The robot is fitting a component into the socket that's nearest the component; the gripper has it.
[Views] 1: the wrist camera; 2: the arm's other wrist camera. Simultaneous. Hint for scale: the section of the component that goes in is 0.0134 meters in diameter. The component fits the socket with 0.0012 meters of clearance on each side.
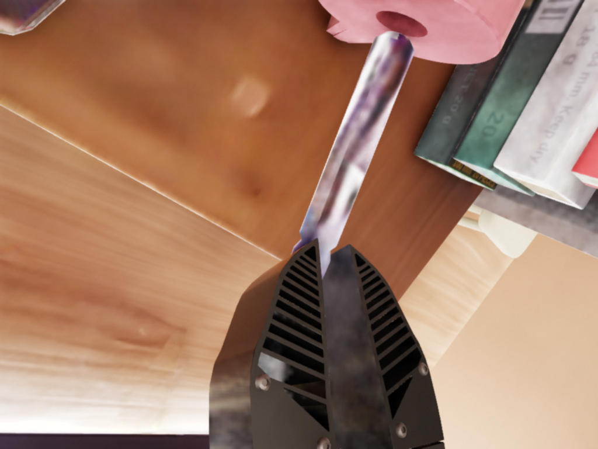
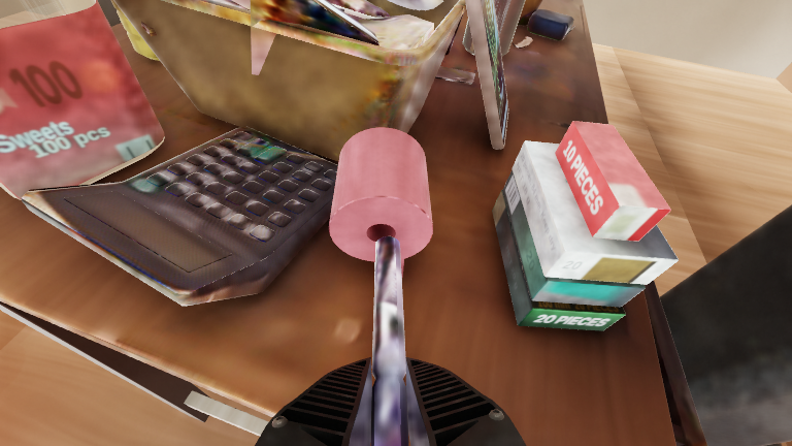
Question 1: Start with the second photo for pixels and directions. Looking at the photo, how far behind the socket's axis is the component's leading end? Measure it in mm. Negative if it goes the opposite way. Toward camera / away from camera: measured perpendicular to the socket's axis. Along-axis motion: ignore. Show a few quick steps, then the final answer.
The second photo: leading end at [387, 240], socket at [381, 233]
The first photo: leading end at [397, 36], socket at [401, 24]
Let g be the gap along the axis, d the offset away from the second photo's camera, and s the offset to the right in the second photo
s ≈ 3.7 mm
In the second photo it looks 3.8 mm out along the axis: 0.78 g + 0.63 d - 0.01 s = 3.8
In the first photo it looks 0.5 mm across the axis (right is positive): -0.62 d + 0.79 s = 0.5
Solving: g = 1.8 mm, d = 3.9 mm
Answer: 3.9
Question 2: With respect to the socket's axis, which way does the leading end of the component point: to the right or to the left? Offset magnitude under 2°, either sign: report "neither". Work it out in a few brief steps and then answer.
Leading end at [387, 240]
50 mm back along its center line: [388, 329]
If it were straight, that would be at [387, 330]
The difference has a component of 1.5 px to the right
At about 2.26 px/mm, that's 1.5 / 2.26 = 0.7 mm
Its rear end leans asin(0.7 / 50) = 1° that way, so its leading end points to the left
Answer: neither
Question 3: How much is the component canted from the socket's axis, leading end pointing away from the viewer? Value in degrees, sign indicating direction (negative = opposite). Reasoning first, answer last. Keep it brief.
If it were straight, the component would be seen about 53° from end-on
It's seen about 51° from end-on
Its rear end leans 53 - 51 = 2° toward the viewer, so its leading end points away from the viewer
Answer: 2
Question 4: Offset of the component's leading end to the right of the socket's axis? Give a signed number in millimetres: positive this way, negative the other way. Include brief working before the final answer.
Leading end at [387, 240], socket at [381, 233]
Gap along the axis ≈ 1.8 mm
Pushed straight in, it lands at [387, 238]
Its miss has a component of 6.8 px to the right
Scale that way ≈ 1.86 px/mm
Offset = 6.8 / 1.86 = 3.7 mm
Answer: 3.7
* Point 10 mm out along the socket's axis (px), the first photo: [386, 59]
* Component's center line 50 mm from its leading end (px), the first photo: [337, 190]
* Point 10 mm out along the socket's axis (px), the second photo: [380, 248]
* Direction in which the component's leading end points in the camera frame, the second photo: [-0.02, -0.75, 0.66]
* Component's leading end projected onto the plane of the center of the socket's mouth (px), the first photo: [400, 30]
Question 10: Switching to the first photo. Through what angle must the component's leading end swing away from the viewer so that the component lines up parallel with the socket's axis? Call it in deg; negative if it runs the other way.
0
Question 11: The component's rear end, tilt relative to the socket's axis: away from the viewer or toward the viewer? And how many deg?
0°
